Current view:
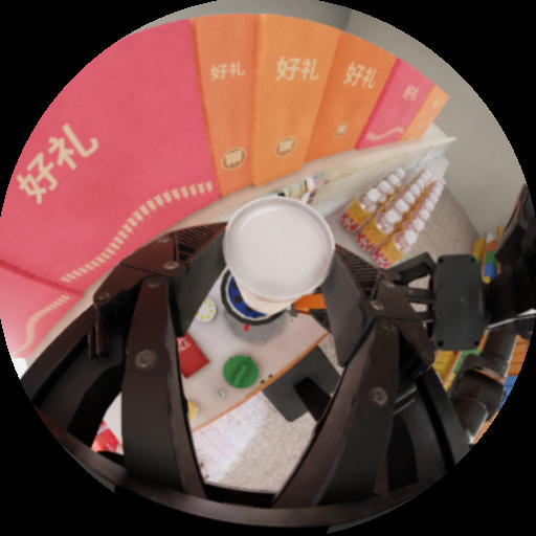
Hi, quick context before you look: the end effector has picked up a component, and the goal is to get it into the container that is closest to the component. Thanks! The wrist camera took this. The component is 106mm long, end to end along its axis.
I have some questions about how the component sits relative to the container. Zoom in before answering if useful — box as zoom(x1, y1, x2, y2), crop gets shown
zoom(210, 200, 380, 370)
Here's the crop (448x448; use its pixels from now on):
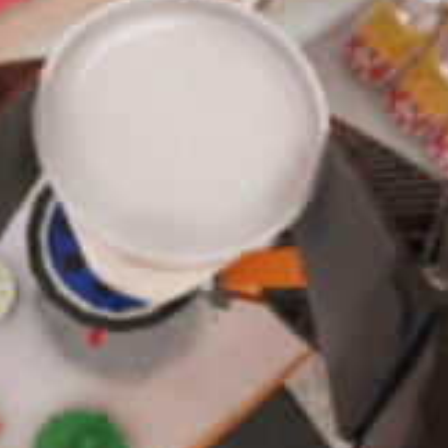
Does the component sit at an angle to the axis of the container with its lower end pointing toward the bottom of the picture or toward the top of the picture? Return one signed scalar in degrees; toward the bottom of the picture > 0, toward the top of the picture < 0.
0
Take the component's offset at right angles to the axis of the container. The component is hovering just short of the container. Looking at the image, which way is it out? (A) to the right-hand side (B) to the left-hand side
A
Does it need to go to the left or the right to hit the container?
left
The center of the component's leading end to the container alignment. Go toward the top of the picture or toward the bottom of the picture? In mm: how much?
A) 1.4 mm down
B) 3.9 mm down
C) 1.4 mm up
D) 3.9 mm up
B
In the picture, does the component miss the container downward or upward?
It misses upward in the picture.
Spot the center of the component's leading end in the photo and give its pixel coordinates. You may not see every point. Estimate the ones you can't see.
x=152, y=225
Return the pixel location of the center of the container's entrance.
x=119, y=236
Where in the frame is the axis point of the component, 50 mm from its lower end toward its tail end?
x=162, y=189
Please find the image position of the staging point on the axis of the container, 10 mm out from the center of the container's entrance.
x=120, y=231
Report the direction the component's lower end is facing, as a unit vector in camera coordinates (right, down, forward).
[-0.06, 0.31, 0.95]
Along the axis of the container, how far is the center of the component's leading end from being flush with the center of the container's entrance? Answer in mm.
Can't tell exactly from nearly end-on: roughly 3 to 24 mm. A look from the side would help.
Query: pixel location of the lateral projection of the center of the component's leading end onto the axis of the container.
x=120, y=234
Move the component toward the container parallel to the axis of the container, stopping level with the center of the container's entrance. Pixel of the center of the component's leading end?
x=151, y=228
